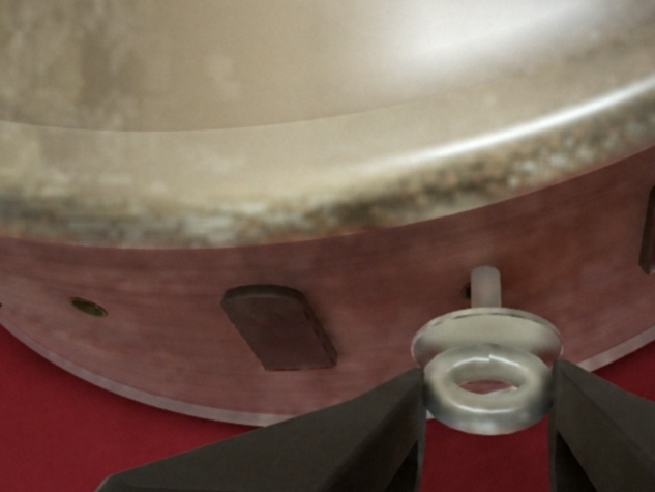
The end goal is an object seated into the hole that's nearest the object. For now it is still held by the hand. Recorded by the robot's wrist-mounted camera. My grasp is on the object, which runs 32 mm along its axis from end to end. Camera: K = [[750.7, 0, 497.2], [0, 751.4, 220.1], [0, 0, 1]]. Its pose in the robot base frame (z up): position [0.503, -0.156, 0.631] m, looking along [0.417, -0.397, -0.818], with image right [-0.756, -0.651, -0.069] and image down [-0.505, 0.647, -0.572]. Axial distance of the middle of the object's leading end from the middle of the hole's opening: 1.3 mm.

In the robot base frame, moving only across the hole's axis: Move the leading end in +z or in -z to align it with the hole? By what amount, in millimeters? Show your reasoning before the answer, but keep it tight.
Move right ≈ -1.9 mm, along [-0.57, -0.82, 0.06]
Move away from the camera ≈ 7.8 mm, along [-0.03, -0.05, -1.00]
z: -1.9 × 0.06 + 7.8 × -1.0 = -7.9 mm
Answer: -z, 7.9 mm
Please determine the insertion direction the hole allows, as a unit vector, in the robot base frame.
[0.82, -0.57, 0.00]
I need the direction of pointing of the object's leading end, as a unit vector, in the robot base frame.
[0.68, -0.73, -0.04]
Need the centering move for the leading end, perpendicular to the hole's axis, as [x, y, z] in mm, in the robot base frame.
[0.9, 1.2, -7.9]
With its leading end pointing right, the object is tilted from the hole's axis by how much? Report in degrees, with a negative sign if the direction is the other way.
12
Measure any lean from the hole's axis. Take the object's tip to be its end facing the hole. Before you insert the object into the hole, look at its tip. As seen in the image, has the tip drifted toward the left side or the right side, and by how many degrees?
The right side, 12 degrees
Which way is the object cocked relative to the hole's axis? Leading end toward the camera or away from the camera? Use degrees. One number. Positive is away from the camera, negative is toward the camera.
3
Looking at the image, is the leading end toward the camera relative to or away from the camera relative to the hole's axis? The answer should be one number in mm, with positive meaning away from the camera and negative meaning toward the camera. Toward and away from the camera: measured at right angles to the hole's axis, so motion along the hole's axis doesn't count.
-7.8
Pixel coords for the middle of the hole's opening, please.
(479, 290)
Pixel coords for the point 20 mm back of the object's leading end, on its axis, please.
(487, 369)
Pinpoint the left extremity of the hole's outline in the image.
(464, 295)
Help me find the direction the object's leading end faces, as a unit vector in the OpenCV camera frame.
[-0.03, -0.80, 0.60]
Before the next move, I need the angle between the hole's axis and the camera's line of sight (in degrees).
60 degrees
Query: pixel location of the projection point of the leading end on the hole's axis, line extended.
(481, 296)
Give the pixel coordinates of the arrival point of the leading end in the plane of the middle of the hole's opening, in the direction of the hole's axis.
(483, 268)
